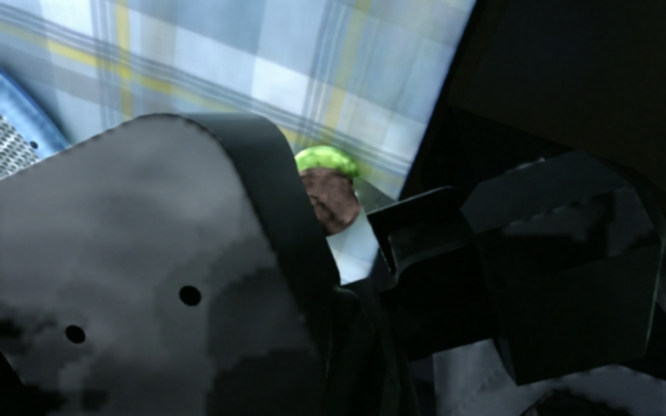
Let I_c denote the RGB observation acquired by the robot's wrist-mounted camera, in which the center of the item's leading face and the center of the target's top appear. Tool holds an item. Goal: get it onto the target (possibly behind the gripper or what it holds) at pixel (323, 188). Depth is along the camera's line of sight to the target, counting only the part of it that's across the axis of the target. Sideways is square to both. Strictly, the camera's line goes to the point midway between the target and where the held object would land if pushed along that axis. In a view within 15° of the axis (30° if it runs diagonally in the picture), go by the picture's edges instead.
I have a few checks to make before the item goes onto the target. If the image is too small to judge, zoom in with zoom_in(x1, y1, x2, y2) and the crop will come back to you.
zoom_in(250, 110, 390, 250)
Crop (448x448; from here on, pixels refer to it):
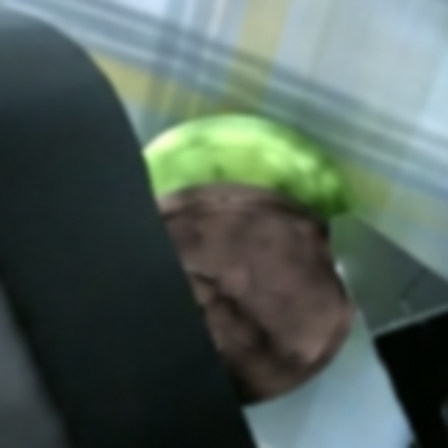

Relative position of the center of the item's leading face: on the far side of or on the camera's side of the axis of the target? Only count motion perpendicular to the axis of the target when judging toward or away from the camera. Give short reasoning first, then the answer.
Leading end at [222, 291], target at [235, 252]
Gap along the axis ≈ 6.2 mm
Pushed straight on, it lands at [230, 273]
Its miss has a component of 20.6 px away from the camera
Scale that way ≈ 5.1 px/mm
Offset = 20.6 / 5.1 = 4.0 mm
=> far side

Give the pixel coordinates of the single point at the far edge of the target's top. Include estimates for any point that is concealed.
[192, 350]

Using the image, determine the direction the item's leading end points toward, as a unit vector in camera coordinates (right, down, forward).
[-0.01, -0.53, 0.85]

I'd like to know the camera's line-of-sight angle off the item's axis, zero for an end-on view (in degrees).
31 deg

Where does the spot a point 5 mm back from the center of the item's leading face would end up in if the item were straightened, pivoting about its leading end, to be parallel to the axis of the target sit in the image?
[216, 306]

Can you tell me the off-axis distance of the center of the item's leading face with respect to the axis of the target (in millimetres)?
4.1 mm
